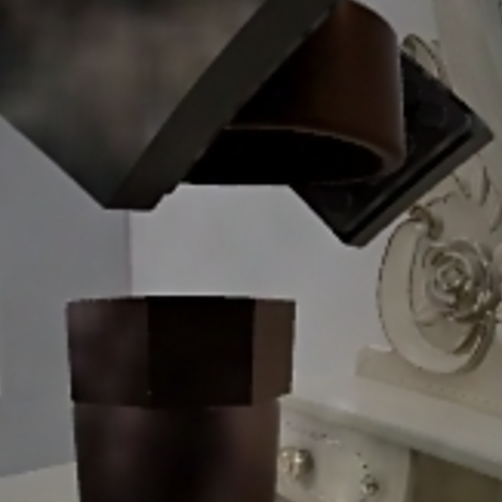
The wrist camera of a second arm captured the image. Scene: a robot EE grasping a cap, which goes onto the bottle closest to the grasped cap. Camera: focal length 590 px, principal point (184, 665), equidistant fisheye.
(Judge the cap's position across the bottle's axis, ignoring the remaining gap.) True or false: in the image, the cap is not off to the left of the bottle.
True
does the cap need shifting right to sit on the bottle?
no
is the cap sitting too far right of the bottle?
yes
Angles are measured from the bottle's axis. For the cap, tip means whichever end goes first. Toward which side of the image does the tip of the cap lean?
Right
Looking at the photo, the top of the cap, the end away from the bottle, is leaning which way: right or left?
left
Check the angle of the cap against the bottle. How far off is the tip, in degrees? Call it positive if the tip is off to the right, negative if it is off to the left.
+2°
